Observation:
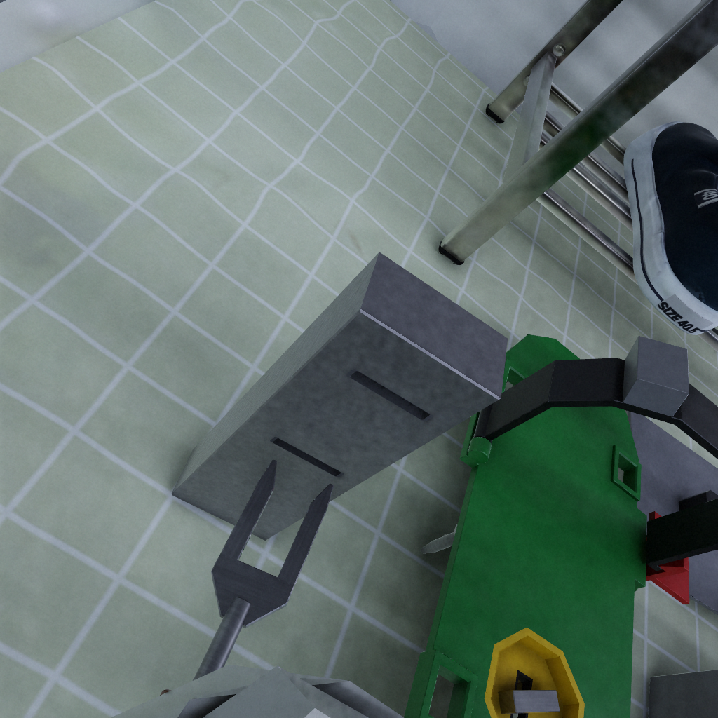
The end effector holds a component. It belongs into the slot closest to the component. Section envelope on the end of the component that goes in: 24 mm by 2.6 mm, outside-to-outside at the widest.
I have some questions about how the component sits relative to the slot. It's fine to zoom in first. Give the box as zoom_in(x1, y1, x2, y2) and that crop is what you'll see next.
zoom_in(120, 388, 450, 718)
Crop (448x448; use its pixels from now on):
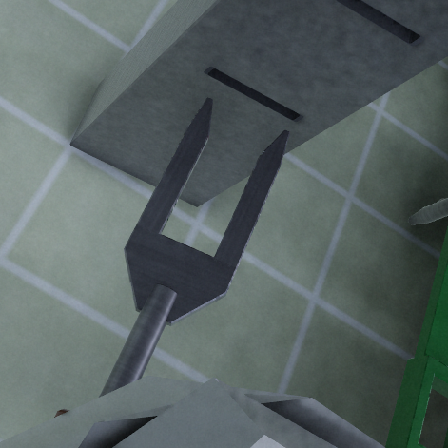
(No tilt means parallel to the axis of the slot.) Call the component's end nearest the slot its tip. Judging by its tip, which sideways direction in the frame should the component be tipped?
Left
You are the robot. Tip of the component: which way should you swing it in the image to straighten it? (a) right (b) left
b
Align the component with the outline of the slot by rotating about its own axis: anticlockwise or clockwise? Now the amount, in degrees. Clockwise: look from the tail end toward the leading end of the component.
clockwise, 21°
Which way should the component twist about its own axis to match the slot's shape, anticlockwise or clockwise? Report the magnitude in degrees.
clockwise, 21°
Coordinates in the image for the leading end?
(248, 116)
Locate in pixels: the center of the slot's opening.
(254, 94)
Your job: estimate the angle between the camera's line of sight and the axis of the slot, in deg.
60°
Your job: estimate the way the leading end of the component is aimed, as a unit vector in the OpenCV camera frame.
[0.33, -0.70, 0.63]
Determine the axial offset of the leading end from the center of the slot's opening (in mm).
6.1 mm
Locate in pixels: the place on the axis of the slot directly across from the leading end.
(247, 115)
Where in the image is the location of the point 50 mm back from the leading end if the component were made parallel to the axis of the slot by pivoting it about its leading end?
(179, 321)
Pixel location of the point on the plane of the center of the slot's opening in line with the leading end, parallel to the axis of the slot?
(255, 95)
